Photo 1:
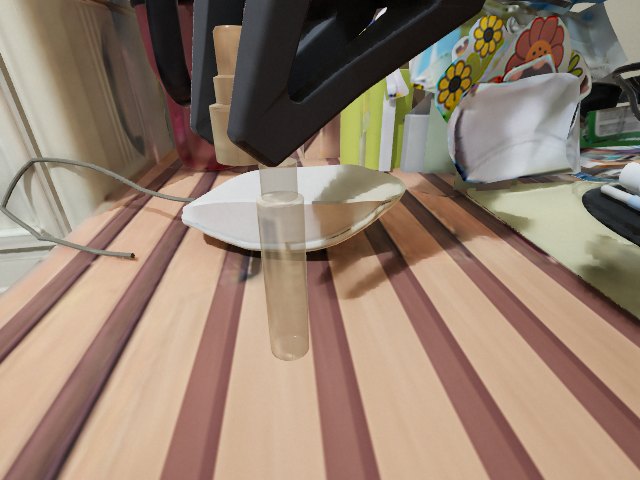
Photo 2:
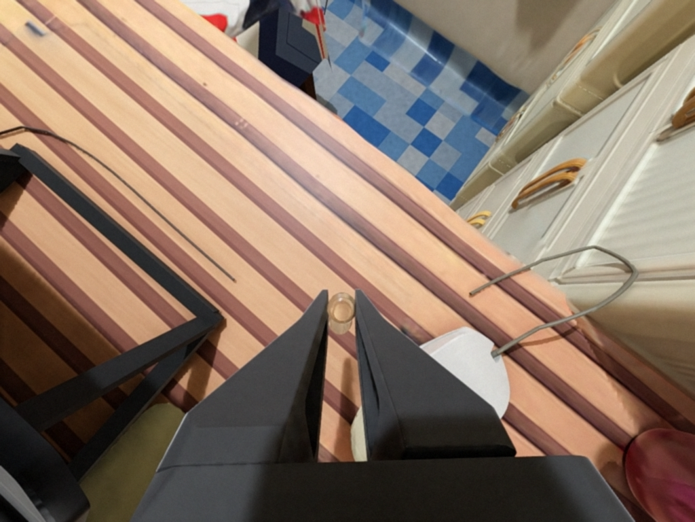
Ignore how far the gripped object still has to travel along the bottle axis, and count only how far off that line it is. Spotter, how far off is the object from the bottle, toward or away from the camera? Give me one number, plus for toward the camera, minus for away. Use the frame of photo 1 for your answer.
+5 mm
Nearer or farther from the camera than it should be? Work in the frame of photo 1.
nearer
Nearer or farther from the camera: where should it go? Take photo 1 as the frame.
farther
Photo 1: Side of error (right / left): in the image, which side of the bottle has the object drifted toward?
Left
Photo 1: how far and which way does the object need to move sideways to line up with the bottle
8 mm right
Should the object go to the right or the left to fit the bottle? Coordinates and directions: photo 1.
It should go to the right.
